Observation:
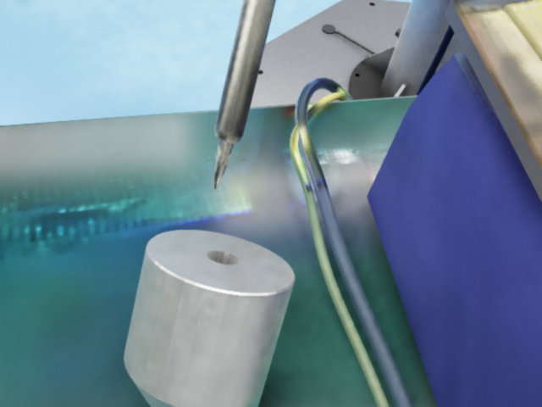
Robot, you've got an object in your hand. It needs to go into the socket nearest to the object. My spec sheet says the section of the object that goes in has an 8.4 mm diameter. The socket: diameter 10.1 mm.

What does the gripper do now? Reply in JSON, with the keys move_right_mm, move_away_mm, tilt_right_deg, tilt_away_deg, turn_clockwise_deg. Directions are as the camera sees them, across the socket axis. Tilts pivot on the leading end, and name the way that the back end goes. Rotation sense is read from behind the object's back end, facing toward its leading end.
{"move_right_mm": 6.9, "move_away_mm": -0.1, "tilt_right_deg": 0, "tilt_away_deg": -2, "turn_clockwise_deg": 0}
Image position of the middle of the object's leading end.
(215, 188)
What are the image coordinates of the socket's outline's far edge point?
(224, 251)
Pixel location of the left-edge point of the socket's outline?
(206, 253)
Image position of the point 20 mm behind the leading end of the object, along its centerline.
(231, 121)
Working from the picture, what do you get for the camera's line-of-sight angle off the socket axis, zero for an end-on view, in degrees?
69
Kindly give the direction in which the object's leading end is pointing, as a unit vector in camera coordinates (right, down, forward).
[-0.25, 0.95, 0.20]
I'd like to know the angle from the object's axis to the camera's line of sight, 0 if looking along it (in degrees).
79
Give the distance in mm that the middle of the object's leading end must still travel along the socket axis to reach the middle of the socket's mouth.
20.3 mm
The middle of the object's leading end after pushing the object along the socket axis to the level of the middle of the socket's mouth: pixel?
(200, 252)
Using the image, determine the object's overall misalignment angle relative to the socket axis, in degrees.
2
